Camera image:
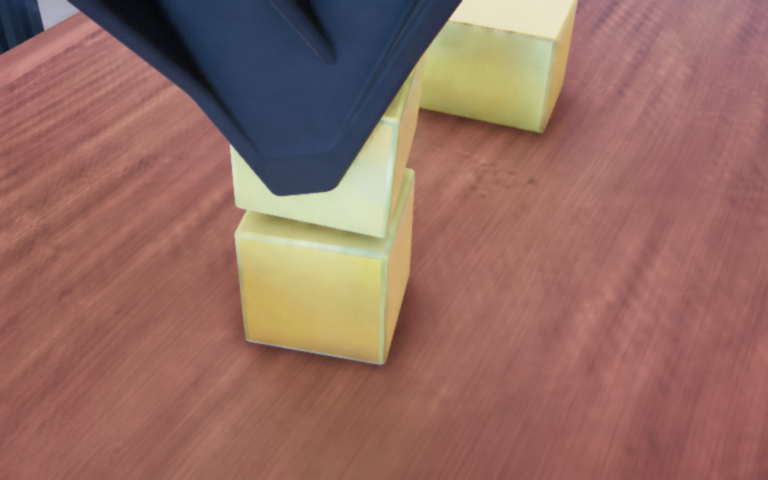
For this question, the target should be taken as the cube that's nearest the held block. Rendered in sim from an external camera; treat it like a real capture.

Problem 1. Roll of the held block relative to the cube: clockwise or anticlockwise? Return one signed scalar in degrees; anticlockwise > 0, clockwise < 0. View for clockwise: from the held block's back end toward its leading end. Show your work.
Across its leading end, its midline runs from [257, 150] to [402, 180]
Matched to the cube, that would run from [257, 150] to [402, 180]
So it's rolled about 0°
Answer: 0

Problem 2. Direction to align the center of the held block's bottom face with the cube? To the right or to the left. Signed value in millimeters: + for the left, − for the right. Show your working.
Leading end at [329, 165], cube at [329, 198]
Gap along the axis ≈ 6.0 mm
Pushed straight on, it lands at [330, 190]
Its miss has a component of 1.1 px to the right
Scale that way ≈ 5.1 px/mm
Offset = 1.1 / 5.1 = 0.2 mm
Answer: 0.2

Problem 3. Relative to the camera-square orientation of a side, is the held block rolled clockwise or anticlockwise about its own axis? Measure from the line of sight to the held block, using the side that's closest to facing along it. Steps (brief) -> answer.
Across its leading end, its midline runs from [257, 150] to [402, 180]
Square to the camera, that would run from [254, 162] to [403, 168]
So it's rolled about 12° clockwise
Answer: clockwise

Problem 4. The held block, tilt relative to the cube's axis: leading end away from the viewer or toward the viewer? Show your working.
If it were straight, the held block would be seen about 55° from end-on
It's seen about 43° from end-on
Its back end leans 55 - 43 = 12° toward the viewer, so its leading end points away from the viewer
Answer: away

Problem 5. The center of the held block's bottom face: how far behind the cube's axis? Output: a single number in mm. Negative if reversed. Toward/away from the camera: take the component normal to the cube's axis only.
2.6

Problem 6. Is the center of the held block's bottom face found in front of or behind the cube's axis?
behind

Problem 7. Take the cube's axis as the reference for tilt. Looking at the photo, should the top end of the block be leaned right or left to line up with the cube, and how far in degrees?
Left, 2°

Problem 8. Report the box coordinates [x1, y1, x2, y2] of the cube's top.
[231, 148, 416, 257]

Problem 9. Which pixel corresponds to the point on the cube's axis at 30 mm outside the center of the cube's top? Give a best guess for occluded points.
[326, 60]

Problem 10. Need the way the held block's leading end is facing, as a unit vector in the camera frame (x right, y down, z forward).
[-0.07, 0.62, 0.78]
